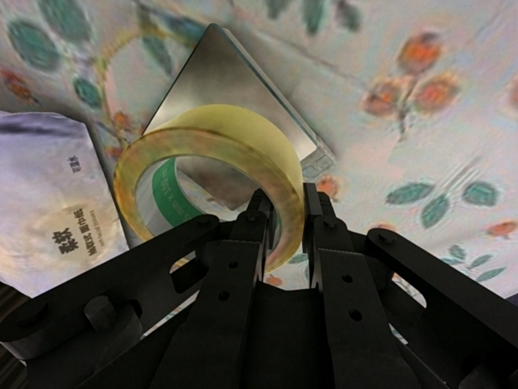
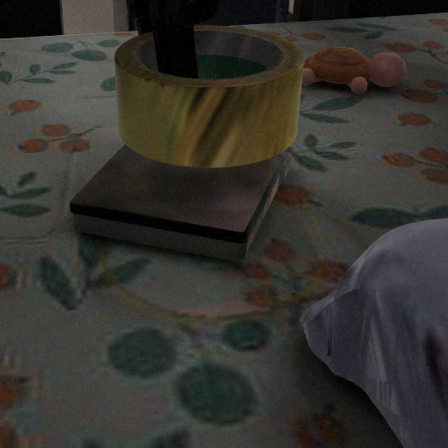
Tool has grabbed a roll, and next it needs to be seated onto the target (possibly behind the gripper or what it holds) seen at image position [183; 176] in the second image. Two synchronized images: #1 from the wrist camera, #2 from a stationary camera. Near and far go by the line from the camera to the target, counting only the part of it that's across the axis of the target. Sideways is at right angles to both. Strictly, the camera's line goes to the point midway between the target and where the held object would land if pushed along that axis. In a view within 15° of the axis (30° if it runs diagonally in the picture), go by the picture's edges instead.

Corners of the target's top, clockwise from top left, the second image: [134, 131], [286, 153], [246, 234], [66, 202]
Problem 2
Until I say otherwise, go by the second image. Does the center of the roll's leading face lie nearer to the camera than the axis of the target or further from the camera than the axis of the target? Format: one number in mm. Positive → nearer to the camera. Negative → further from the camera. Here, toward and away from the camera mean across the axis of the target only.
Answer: -15.5
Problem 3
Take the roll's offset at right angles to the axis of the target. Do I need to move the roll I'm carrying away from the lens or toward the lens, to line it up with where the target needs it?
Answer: I need to move it toward the lens.
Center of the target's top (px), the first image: [224, 142]
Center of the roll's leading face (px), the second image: [206, 127]
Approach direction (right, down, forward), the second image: [0.00, 0.83, 0.56]
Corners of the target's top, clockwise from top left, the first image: [211, 18], [320, 148], [232, 213], [138, 137]
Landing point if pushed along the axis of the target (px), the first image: [236, 165]
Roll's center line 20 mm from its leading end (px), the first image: [220, 198]
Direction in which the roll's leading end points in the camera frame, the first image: [0.15, -0.57, 0.80]
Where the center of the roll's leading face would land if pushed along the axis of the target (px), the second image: [205, 165]
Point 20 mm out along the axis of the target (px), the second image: [183, 144]
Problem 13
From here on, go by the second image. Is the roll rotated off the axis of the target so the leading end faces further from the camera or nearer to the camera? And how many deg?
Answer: Further, 1°
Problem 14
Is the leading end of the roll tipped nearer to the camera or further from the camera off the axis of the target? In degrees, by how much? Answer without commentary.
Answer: Further, 1°
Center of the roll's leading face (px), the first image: [229, 181]
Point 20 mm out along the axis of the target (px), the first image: [216, 154]
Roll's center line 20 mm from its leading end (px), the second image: [207, 93]
